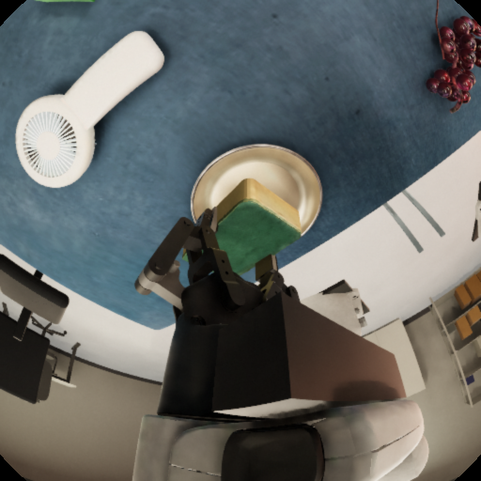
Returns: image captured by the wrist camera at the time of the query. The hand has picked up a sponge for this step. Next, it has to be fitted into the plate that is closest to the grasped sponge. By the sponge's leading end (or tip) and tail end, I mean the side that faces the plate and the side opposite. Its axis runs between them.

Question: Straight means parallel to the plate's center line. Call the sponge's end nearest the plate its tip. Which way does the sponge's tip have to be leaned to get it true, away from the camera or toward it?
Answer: Away

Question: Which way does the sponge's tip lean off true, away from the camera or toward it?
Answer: Toward

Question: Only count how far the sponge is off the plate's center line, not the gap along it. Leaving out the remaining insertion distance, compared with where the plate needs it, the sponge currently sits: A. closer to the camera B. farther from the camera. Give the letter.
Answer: B

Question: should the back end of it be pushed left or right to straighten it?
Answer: right

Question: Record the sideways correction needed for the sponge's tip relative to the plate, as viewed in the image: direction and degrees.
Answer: Left, 6°

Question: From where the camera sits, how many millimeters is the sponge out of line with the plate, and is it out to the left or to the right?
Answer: 22.4 mm, to the left

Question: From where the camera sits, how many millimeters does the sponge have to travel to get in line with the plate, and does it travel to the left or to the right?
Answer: 22.4 mm, to the right
